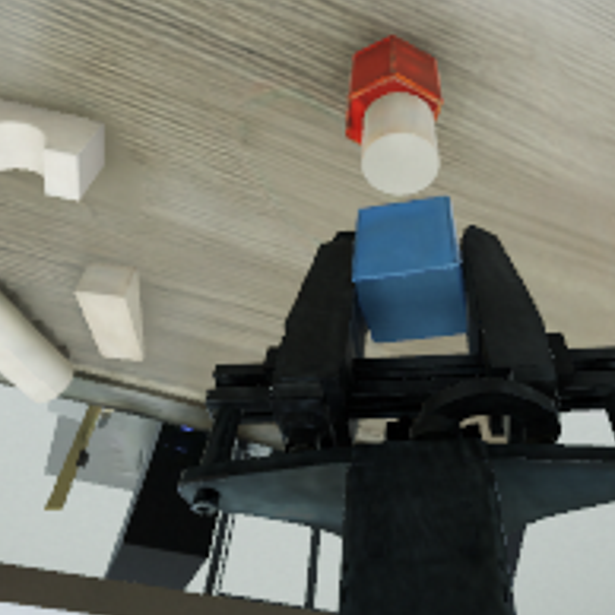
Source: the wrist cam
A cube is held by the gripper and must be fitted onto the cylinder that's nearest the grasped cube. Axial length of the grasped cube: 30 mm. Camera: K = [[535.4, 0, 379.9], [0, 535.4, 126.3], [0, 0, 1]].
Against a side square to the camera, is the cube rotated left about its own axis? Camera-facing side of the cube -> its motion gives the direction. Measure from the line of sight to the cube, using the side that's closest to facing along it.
Yes
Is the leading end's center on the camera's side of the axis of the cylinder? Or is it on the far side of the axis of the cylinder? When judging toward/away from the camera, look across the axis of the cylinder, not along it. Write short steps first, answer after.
Leading end at (410, 233), cylinder at (400, 165)
Gap along the axis ≈ 30.5 mm
Pushed straight on, it lands at (407, 174)
Its miss has a component of 9.1 px away from the camera
Scale that way ≈ 2.14 px/mm
Offset = 9.1 / 2.14 = 4.3 mm
Answer: Far side
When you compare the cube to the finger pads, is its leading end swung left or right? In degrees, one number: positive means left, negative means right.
0
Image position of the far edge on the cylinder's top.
(401, 196)
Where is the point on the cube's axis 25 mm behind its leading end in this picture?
(413, 295)
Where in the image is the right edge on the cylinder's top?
(440, 164)
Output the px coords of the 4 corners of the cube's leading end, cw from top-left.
(356, 207), (449, 192), (461, 257), (375, 269)
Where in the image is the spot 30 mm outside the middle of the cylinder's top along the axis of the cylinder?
(402, 222)
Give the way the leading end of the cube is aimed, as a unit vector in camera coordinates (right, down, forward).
[0.02, -0.54, 0.84]
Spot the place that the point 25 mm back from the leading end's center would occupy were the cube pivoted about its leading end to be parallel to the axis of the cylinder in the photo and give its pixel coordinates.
(414, 296)
